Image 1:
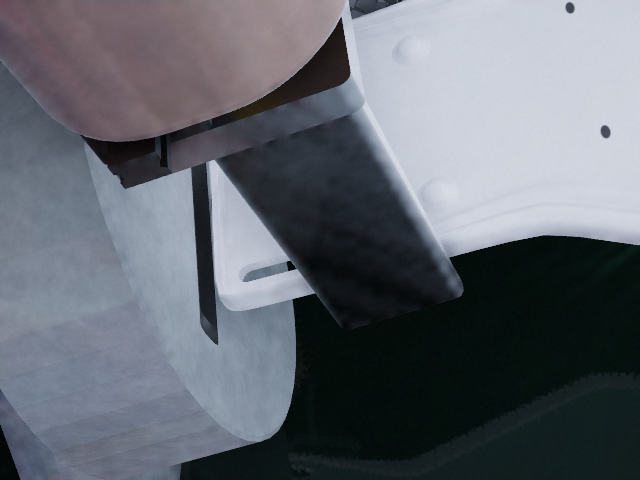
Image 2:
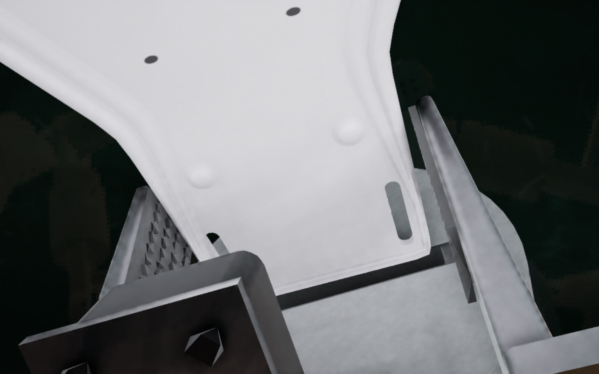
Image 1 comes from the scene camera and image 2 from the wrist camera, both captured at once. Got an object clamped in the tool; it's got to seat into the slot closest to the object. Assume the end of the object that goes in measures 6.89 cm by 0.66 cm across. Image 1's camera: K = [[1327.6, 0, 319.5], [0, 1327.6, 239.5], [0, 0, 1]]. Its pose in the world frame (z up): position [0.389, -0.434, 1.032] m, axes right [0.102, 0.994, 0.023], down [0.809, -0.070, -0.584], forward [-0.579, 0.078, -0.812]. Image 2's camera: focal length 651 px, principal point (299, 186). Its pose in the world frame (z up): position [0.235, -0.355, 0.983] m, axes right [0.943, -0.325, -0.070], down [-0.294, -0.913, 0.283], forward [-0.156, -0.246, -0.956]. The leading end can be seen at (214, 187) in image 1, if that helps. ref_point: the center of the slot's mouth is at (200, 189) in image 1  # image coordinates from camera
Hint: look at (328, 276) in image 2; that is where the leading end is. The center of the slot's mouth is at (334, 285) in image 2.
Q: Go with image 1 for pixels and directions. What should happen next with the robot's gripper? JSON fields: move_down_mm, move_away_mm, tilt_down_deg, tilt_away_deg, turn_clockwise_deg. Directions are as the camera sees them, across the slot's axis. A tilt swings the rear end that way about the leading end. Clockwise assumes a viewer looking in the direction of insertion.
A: {"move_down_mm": -0.7, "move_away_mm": -2.3, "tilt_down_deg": 0, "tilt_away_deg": 0, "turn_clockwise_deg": -1}
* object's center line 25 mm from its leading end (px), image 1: (317, 155)
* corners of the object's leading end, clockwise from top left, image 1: (203, 75), (214, 92), (226, 313), (213, 297)
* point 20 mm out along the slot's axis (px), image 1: (282, 162)
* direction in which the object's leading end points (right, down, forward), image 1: [-0.93, 0.28, 0.24]
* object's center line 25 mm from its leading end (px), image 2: (303, 219)
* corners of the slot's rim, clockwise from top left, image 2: (230, 305), (441, 245), (447, 263), (230, 324)
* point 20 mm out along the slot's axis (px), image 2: (314, 241)
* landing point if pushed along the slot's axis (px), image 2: (330, 281)
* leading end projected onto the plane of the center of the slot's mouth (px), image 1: (204, 190)

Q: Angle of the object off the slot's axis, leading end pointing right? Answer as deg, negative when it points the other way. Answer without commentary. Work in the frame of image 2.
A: -0.4

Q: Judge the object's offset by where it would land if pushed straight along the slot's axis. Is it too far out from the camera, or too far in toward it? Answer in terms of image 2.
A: Too far out from the camera, 2 mm.

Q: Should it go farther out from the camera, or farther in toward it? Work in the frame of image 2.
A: Farther in toward the camera, 2 mm.
